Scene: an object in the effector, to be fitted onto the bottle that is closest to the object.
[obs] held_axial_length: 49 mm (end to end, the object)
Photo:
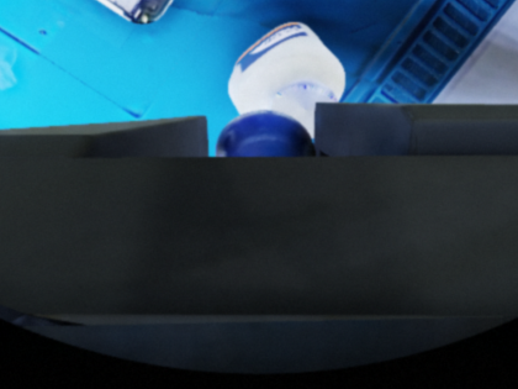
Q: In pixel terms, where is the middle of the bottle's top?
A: [304, 110]
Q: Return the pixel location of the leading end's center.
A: [264, 152]
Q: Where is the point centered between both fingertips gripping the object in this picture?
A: [261, 136]
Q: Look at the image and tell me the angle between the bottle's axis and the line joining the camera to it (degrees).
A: 17
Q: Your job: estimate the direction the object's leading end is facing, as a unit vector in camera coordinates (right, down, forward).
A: [-0.10, -0.28, 0.95]
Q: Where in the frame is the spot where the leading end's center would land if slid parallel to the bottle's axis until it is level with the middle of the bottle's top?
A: [262, 126]
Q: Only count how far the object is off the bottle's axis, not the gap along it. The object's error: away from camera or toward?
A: Away from the camera.
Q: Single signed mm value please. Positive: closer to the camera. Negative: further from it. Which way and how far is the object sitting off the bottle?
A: -1.7
